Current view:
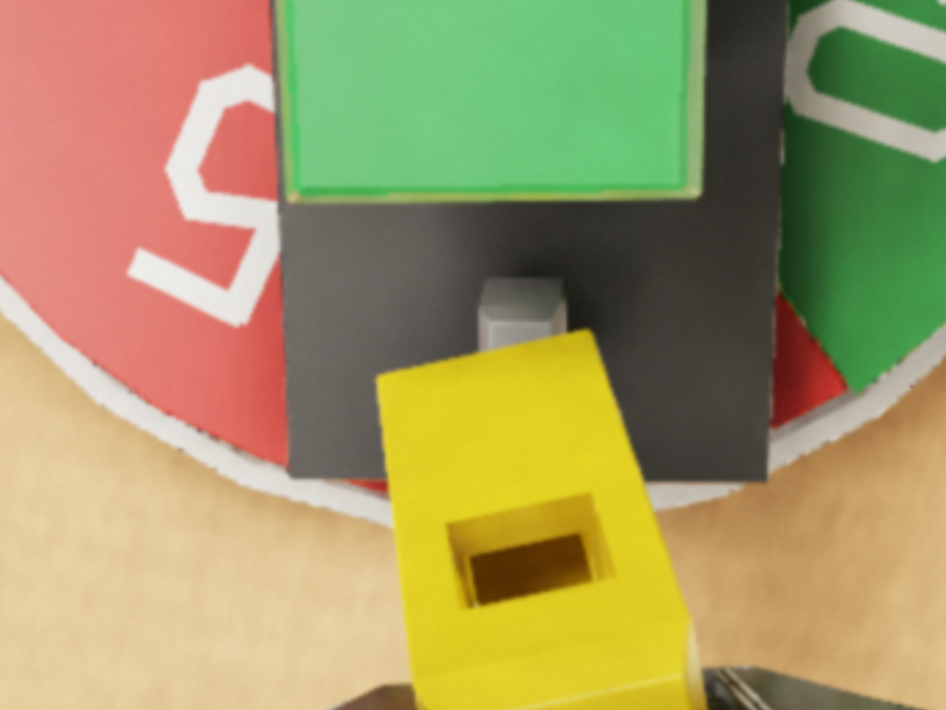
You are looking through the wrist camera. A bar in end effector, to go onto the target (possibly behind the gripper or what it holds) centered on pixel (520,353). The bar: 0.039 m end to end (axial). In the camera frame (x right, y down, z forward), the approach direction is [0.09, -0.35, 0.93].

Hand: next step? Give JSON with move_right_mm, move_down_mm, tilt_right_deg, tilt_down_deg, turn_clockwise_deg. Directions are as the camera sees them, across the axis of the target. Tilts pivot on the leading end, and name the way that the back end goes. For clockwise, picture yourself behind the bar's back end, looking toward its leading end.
{"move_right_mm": 0.2, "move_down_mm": -0.4, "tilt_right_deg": -9, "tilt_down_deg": -10, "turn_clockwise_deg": 11}
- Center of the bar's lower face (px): (502, 446)
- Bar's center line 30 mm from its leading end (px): (560, 701)
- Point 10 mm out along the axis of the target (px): (514, 387)
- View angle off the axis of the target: 14 degrees
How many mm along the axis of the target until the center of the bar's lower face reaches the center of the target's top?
Can't tell exactly when looking along the axis: roughly 17 to 34 mm. A look from the side would settle it.
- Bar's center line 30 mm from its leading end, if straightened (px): (475, 610)
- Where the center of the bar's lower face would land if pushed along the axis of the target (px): (517, 359)
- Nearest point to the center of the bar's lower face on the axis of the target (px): (506, 439)
